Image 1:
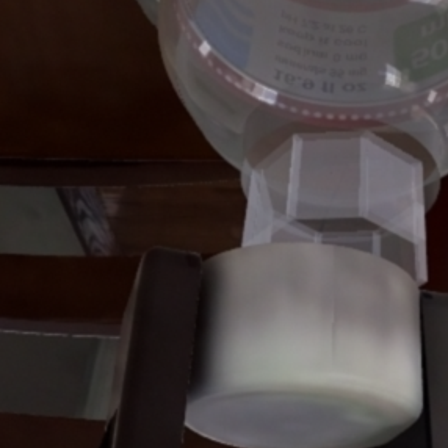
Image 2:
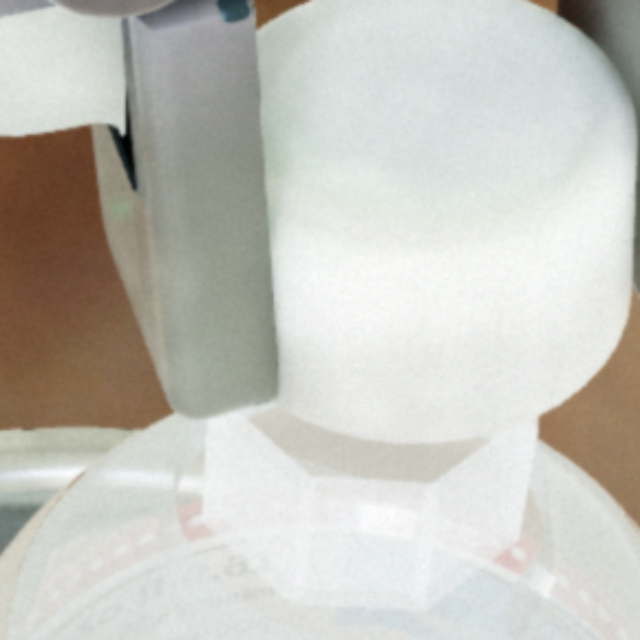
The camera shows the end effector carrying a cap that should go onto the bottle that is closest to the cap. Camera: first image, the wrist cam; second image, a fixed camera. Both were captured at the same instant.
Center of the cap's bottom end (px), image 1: [301, 299]
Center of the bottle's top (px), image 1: [336, 265]
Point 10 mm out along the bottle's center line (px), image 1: [333, 332]
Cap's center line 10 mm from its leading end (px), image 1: [298, 372]
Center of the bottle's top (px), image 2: [376, 366]
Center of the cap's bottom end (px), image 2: [419, 286]
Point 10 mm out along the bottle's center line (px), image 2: [387, 271]
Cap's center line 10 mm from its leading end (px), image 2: [419, 183]
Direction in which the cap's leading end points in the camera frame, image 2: [-0.05, 0.76, 0.65]
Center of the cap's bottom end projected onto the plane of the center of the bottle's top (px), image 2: [414, 329]
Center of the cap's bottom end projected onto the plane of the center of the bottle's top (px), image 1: [303, 269]

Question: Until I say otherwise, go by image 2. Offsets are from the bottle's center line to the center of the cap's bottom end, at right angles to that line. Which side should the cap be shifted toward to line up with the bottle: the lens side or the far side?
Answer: the lens side

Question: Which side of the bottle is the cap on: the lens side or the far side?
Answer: the far side

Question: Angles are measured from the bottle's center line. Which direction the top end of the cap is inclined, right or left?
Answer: It is inclined to the left.

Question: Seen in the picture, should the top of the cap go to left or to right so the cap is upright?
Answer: right

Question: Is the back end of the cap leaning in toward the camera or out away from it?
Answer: away

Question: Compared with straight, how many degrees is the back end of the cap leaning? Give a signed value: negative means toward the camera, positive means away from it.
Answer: +3°

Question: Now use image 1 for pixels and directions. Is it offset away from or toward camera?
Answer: Away

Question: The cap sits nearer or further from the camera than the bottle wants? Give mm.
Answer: Further, 1 mm.
